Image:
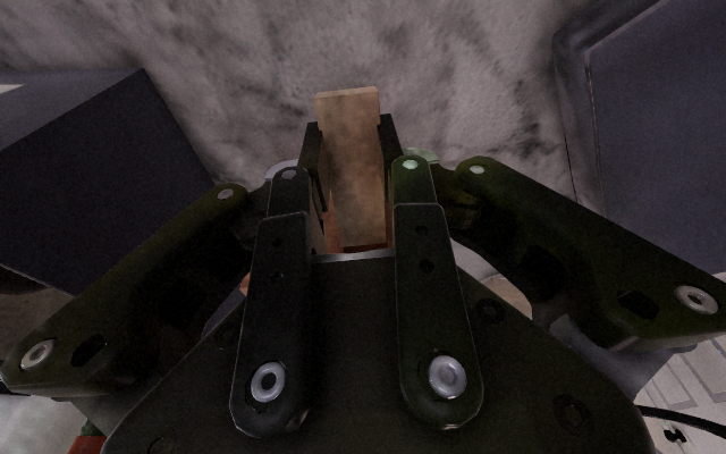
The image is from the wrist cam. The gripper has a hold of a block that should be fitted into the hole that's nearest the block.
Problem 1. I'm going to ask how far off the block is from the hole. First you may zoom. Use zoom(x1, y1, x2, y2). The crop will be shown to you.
zoom(220, 40, 490, 310)
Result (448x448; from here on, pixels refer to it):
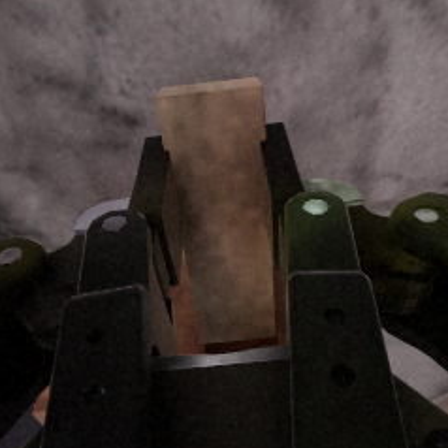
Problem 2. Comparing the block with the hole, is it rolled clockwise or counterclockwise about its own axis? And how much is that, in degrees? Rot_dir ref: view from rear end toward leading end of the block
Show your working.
Across its leading end, its midline runs from (201, 331) to (273, 323)
Matched to the hole, that would run from (201, 329) to (273, 325)
So it's rolled about 4° counterclockwise
Answer: Counterclockwise, 4°
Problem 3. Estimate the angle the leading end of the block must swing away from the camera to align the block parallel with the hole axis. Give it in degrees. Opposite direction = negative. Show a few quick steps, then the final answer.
Leading end at (237, 327)
50 mm back along its center line: (221, 188)
If it were straight, that would be at (223, 208)
The difference has a component of 23.6 px away from the camera
At about 2.15 px/mm, that's 23.6 / 2.15 = 11.0 mm
Its rear end leans asin(11.0 / 50) = 13° that way, so its leading end points towards the camera
Answer: 13
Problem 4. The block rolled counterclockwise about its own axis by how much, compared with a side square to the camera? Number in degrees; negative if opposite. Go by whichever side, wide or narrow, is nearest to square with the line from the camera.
-2
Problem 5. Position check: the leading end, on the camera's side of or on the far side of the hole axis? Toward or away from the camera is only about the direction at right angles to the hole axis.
Far side
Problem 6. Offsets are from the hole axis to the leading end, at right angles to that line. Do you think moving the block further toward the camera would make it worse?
No
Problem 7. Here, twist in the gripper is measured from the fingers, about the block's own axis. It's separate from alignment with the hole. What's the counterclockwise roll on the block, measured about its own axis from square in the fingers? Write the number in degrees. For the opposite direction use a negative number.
1
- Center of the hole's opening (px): (239, 337)
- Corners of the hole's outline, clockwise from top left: (201, 320), (278, 316), (281, 357), (198, 360)
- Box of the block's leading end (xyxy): [201, 311, 276, 345]
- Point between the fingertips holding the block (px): (219, 164)
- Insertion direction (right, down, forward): [0.08, 0.65, 0.76]
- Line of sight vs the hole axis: 37°
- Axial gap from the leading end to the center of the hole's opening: 3.8 mm
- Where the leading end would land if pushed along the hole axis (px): (238, 334)
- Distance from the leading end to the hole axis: 1.8 mm
